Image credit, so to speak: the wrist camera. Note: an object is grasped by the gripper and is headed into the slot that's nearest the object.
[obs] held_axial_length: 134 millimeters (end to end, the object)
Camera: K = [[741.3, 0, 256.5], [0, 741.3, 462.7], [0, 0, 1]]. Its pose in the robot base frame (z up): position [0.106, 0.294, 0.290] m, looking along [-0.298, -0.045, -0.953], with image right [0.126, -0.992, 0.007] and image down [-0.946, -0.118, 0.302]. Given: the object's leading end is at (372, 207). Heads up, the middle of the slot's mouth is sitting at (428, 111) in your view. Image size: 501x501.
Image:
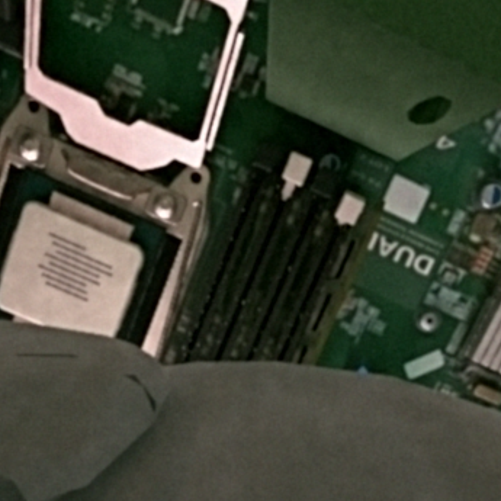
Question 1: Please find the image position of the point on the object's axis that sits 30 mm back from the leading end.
(317, 329)
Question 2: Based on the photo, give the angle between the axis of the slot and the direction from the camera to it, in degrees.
78.2°
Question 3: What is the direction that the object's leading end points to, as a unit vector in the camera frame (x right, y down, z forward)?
[0.40, -0.90, -0.18]
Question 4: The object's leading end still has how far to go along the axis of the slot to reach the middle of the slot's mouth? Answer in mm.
23.4 mm
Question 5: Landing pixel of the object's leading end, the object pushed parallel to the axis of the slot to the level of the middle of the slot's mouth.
(418, 104)
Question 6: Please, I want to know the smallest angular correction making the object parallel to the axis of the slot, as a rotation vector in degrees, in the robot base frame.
[-2, -5, 1]
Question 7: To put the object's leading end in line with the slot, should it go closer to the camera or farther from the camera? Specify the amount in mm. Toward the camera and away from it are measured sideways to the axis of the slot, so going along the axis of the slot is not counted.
farther, 2.8 mm
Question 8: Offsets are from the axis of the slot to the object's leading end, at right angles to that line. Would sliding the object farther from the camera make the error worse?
No
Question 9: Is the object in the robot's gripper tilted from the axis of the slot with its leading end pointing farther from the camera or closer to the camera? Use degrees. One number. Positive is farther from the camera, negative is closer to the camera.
5.7
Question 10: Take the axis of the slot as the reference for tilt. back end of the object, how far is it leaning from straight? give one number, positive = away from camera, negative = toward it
-5.7°
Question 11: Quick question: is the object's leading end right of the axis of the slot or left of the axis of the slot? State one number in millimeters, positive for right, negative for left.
-2.6
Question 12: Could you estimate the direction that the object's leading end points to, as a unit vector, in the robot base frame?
[0.95, -0.28, -0.10]
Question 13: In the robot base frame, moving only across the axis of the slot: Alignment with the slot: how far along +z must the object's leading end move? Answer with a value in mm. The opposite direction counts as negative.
-2.4
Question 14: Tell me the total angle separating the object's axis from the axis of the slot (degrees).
5.7°
